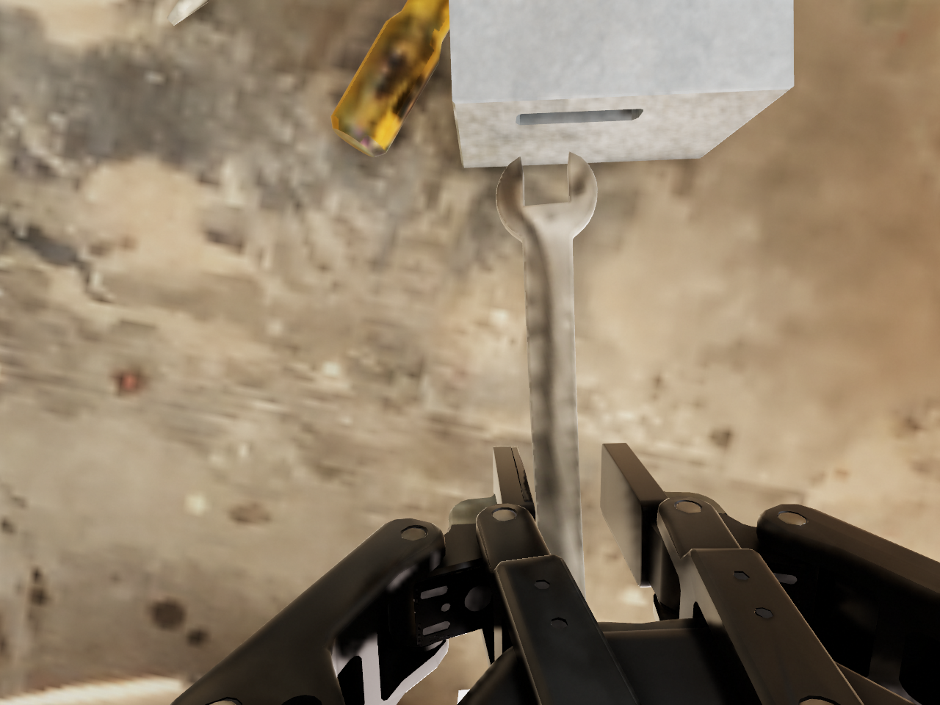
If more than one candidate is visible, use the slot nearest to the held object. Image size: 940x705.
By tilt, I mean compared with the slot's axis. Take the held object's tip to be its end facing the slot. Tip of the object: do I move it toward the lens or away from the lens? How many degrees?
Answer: Toward the lens, 10°

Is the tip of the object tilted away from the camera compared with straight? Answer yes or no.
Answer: yes

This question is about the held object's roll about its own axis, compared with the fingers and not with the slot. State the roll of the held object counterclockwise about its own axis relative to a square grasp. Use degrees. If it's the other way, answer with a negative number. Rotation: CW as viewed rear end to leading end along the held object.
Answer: +10

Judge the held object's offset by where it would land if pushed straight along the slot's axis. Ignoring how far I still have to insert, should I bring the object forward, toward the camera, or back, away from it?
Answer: I should bring it forward.

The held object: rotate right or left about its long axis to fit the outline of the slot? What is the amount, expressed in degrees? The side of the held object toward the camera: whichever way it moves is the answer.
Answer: right, 7 degrees

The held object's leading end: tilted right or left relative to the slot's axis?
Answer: left

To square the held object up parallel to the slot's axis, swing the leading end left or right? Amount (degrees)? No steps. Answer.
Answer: right, 2 degrees

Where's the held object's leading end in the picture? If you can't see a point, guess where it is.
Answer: (544, 156)

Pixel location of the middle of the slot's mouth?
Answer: (578, 117)

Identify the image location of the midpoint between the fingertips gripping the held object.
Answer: (559, 477)

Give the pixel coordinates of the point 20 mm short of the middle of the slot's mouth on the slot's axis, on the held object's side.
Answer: (580, 192)

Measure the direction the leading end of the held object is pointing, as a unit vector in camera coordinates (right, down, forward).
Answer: [-0.03, -0.99, 0.14]

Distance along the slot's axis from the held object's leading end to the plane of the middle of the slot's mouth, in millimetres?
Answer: 4.9 mm

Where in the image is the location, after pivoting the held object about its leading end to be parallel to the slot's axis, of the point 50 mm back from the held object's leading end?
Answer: (549, 322)

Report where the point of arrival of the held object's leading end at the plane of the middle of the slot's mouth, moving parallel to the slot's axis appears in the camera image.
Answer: (544, 140)

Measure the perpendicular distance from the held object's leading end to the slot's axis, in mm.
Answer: 20.4 mm
